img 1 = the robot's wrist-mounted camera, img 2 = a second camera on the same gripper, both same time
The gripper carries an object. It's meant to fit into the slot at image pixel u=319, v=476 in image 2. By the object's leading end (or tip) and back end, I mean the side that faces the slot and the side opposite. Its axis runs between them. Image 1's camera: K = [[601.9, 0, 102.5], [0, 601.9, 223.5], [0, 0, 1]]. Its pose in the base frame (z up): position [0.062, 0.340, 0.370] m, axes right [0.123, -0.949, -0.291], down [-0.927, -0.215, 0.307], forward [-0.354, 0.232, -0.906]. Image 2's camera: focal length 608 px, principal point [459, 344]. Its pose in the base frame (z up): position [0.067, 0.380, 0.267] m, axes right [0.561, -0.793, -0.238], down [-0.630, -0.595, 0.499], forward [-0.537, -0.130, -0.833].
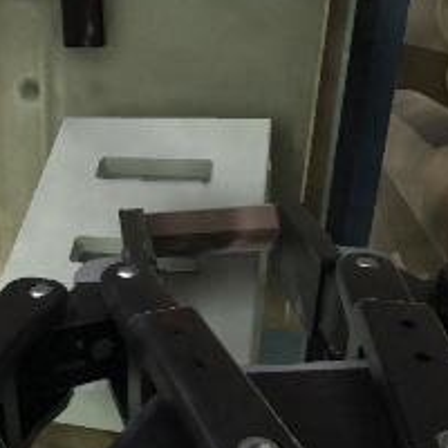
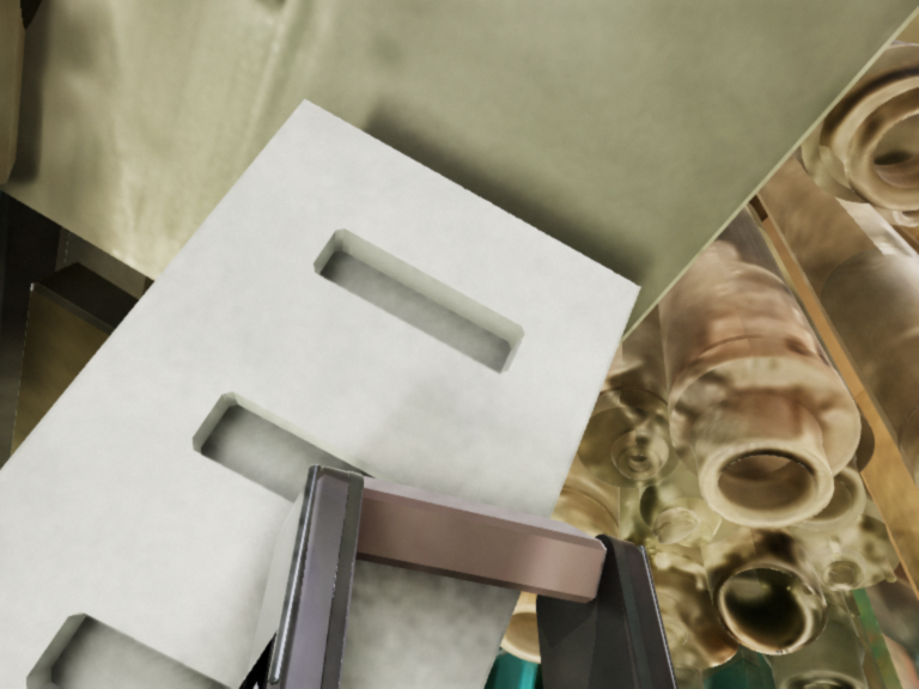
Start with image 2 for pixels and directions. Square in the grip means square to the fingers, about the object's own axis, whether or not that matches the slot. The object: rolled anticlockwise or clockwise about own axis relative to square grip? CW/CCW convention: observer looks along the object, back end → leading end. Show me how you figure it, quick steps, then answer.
Across its leading end, its midline runs from [448, 554] to [462, 497]
Square in the fingers, that would run from [447, 554] to [463, 498]
So it's rolled about 2° anticlockwise
=> Anticlockwise
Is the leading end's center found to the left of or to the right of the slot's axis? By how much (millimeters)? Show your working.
Leading end at [455, 526], slot at [319, 476]
Gap along the axis ≈ 5.0 mm
Pushed straight in, it lands at [448, 528]
Its miss has a component of 131.3 px to the right
Scale that way ≈ 6.22 px/mm
Offset = 131.3 / 6.22 = 21.1 mm
=> 21.1 mm right
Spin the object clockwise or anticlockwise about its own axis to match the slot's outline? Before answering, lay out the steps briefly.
Across its leading end, its midline runs from [448, 554] to [462, 497]
Matched to the slot, that would run from [441, 552] to [469, 500]
So it's rolled about 15° anticlockwise
=> Clockwise
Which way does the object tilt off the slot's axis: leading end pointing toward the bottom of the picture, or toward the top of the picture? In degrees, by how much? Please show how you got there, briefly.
Leading end at [455, 526]
10 mm back along its center line: [476, 543]
If it were straight, that would be at [471, 521]
The difference has a component of 22.1 px toward the bottom of the picture
At about 7.49 px/mm, that's 22.1 / 7.49 = 3.0 mm
Its back end leans asin(3.0 / 10) = 17° that way, so its leading end points toward the top of the picture
=> 17° up
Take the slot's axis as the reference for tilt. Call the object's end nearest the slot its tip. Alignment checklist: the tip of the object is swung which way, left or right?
left
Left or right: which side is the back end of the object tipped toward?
Right
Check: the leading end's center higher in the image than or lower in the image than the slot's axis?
Lower
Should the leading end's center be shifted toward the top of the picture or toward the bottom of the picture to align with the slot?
Up
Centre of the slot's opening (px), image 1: [133, 252]
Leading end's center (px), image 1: [206, 241]
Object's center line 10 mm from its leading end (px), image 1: [210, 227]
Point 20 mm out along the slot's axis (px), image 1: [122, 210]
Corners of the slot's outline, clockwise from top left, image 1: [75, 235], [201, 243], [196, 272], [67, 262]
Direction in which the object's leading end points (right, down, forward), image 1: [0.03, 0.42, 0.91]
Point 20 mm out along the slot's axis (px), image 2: [322, 454]
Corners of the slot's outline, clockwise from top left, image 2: [226, 388], [444, 504], [415, 567], [185, 446]
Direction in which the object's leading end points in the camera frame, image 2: [-0.30, 0.04, 0.95]
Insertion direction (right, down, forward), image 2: [-0.23, 0.34, 0.91]
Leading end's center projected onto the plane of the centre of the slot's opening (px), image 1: [207, 251]
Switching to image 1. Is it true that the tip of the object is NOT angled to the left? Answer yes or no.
no
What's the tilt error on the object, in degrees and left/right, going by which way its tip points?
7° left
